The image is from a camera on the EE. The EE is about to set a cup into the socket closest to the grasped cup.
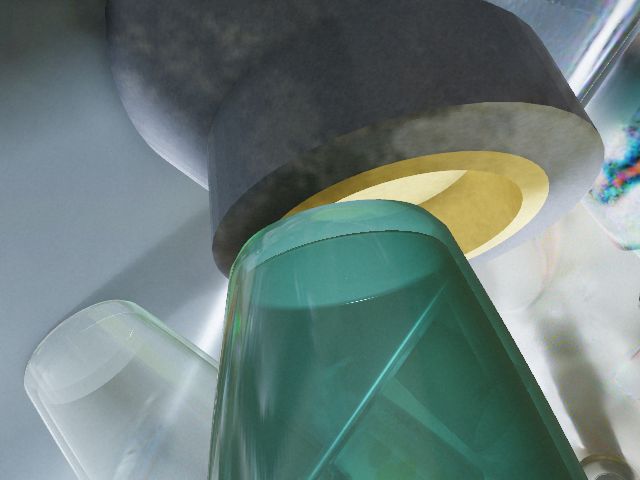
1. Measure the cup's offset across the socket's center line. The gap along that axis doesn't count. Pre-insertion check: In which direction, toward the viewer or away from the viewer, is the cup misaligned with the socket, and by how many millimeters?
Toward the viewer, 7.7 mm
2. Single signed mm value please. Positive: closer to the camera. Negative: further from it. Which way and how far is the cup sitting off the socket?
7.7
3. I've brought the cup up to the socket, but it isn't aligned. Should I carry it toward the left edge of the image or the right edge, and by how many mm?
The right edge, 17.8 mm
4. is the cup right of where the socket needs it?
no
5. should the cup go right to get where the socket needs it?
yes
